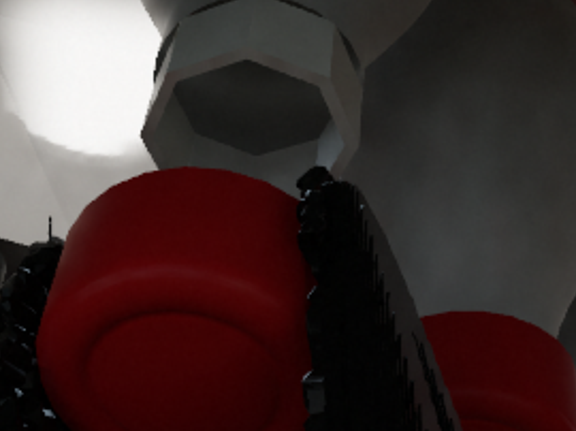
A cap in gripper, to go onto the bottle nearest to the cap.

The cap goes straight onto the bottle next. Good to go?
Not yet. Swing the cap's tail end 4 degrees to the far side, pivoting on its leading end. Move the cap 1.8 mm right and 4.1 mm to the near side. Then guide it straight on.

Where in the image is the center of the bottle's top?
(246, 140)

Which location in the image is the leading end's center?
(202, 286)

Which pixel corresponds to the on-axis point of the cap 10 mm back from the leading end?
(189, 355)

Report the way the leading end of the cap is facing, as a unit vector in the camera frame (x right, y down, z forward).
[0.20, -0.63, 0.75]

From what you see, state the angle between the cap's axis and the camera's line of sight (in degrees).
41

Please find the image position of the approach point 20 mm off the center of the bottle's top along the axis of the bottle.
(225, 263)

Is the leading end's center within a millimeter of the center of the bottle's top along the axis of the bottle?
no

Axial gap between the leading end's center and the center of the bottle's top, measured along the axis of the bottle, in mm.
19.7 mm

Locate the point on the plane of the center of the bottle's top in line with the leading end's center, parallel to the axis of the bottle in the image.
(225, 166)

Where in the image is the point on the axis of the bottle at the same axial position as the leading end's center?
(225, 261)

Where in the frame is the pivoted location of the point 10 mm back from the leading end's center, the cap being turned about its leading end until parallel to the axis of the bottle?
(188, 360)

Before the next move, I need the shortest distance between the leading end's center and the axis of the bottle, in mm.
4.5
